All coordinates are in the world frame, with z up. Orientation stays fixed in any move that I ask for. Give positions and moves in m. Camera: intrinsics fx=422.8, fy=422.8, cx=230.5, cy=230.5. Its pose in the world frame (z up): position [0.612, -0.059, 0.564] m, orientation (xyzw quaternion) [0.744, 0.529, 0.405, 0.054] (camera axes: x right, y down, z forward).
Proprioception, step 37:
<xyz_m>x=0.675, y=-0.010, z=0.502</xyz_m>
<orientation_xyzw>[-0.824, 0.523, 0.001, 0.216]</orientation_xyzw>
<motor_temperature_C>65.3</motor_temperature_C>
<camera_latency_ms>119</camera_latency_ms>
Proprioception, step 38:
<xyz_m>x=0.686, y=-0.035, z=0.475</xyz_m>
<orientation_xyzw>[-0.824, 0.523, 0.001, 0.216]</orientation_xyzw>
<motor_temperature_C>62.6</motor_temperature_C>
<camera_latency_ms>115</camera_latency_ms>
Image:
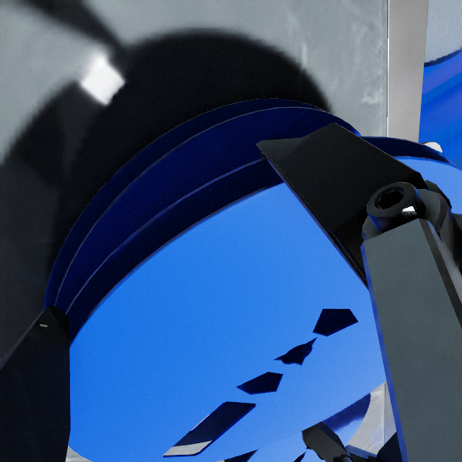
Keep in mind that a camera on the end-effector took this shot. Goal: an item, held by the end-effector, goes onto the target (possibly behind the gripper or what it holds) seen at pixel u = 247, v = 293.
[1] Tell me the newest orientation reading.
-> [-0.824, 0.523, 0.001, 0.216]
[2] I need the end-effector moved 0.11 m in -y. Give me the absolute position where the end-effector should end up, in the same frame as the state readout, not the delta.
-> x=0.686, y=-0.145, z=0.475
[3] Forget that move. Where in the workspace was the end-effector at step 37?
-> x=0.675, y=-0.010, z=0.502
